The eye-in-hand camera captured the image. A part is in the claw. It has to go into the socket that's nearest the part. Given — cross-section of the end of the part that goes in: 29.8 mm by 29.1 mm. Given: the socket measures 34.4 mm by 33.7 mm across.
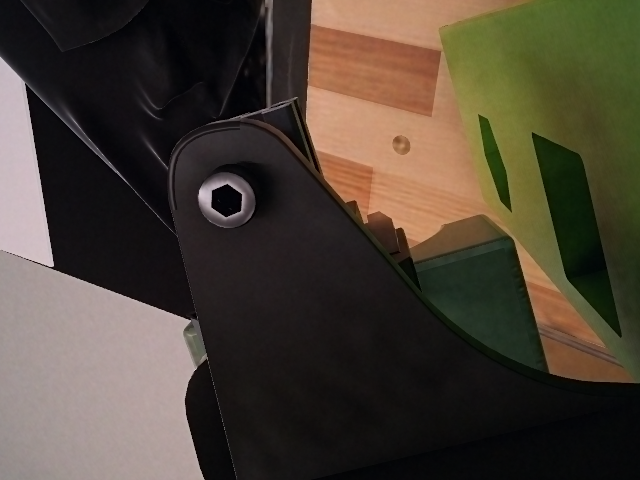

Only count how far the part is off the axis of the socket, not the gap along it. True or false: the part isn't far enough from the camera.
True

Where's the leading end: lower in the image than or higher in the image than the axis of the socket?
lower

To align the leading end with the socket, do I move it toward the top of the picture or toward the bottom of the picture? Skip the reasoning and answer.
up

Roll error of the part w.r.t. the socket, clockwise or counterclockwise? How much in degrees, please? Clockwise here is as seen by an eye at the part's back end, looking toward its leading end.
counterclockwise, 5°
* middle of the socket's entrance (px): (572, 226)
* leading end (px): (519, 294)
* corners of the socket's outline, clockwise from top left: (530, 131), (581, 155), (623, 341), (565, 278)
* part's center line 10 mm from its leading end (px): (468, 308)
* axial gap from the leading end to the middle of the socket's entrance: 13.6 mm
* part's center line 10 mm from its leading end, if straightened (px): (468, 308)
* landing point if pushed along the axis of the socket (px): (590, 274)
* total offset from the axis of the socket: 9.9 mm
